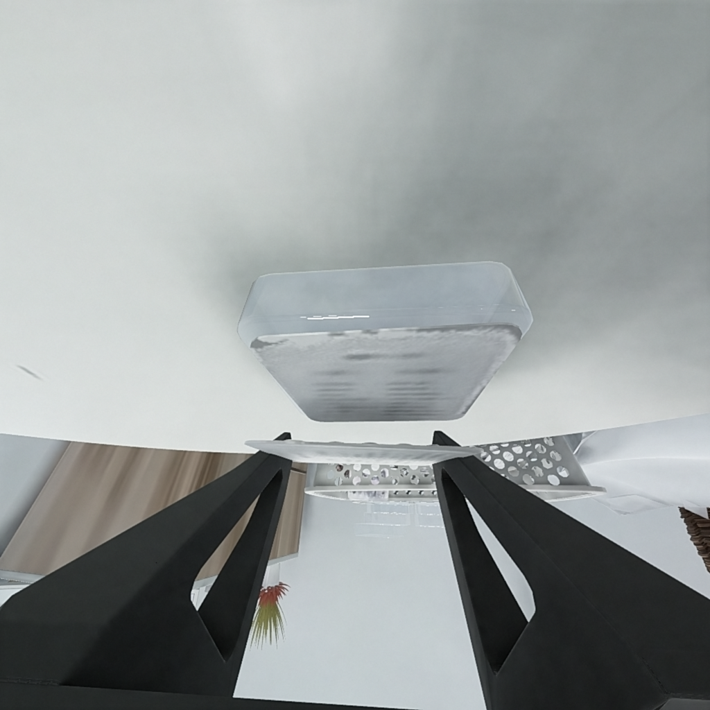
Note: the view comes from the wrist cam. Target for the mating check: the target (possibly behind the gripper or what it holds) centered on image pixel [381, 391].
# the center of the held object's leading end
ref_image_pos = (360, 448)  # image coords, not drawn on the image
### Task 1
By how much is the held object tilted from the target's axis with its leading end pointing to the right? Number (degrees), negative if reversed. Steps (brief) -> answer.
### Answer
Leading end at (360, 448)
10 mm back along its center line: (360, 478)
If it were straight, that would be at (360, 478)
The difference has a component of 0.3 px to the left
At about 2.82 px/mm, that's 0.3 / 2.82 = 0.1 mm
Its tail end leans asin(0.1 / 10) = 1° that way, so its leading end points to the right
So: +1
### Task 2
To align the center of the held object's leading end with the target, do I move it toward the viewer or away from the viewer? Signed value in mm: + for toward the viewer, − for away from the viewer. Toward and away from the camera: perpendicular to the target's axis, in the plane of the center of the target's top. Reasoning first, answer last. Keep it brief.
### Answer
Leading end at (360, 448), target at (381, 391)
Gap along the axis ≈ 13.8 mm
Pushed straight on, it lands at (361, 412)
Its miss has a component of 21.4 px away from the viewer
Scale that way ≈ 1.01 px/mm
Offset = 21.4 / 1.01 = 21.2 mm
So: +21.2
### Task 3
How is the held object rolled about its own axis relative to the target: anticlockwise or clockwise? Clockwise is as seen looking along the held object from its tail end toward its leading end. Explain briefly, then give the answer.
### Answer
Across its leading end, its midline runs from (293, 446) to (428, 450)
Matched to the target, that would run from (296, 447) to (430, 449)
So it's rolled about 7° clockwise
So: Clockwise
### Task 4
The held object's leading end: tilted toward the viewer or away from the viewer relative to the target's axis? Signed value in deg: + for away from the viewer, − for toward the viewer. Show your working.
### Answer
If it were straight, the held object would be seen about 78° from end-on
It's seen about 83° from end-on
Its tail end leans 83 - 78 = 5° away from the viewer, so its leading end points toward the viewer
So: -5
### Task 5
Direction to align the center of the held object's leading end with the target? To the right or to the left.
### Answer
Right
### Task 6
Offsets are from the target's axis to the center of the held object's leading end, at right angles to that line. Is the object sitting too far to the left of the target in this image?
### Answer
Yes
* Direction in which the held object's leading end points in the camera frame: [0.03, -0.89, 0.46]
